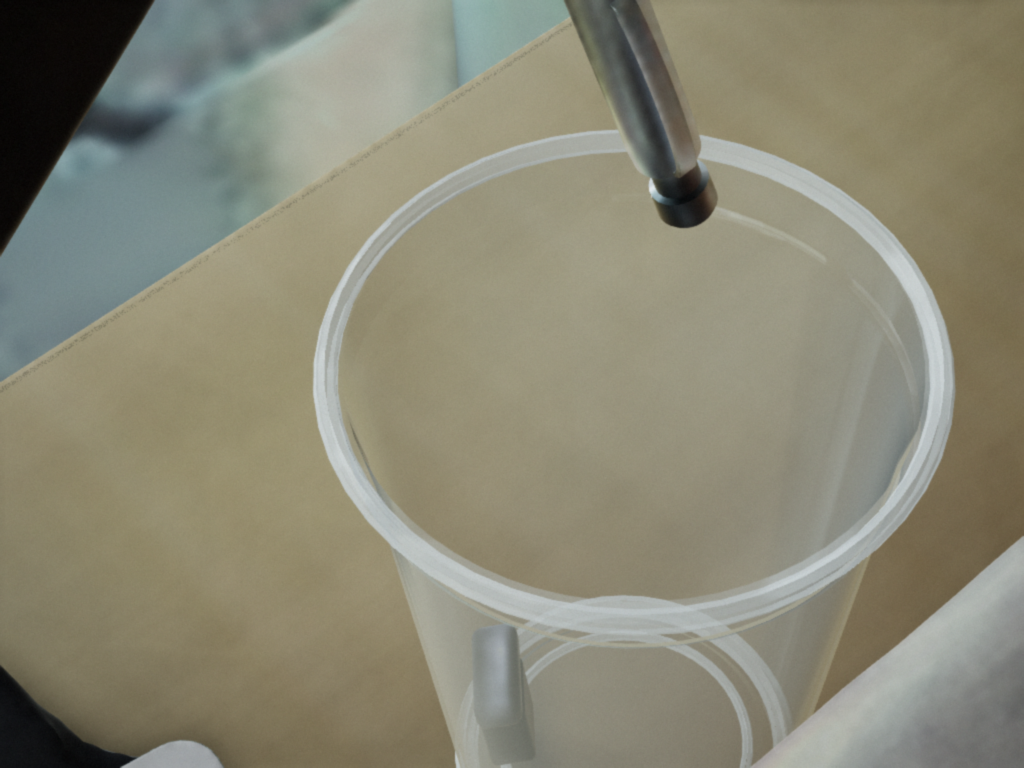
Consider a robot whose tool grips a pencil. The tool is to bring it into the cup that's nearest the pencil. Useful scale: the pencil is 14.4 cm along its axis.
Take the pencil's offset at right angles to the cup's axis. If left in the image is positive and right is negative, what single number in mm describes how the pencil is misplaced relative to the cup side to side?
-7.3 mm

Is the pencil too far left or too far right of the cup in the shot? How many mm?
Right, 7.3 mm

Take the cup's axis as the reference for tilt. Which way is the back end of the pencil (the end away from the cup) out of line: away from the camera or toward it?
Toward it

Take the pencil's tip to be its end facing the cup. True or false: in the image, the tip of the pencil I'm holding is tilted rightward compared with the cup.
True

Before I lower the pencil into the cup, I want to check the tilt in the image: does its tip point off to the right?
Yes

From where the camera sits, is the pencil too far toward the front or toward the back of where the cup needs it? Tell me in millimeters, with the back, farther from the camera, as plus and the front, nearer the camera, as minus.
+1.0 mm
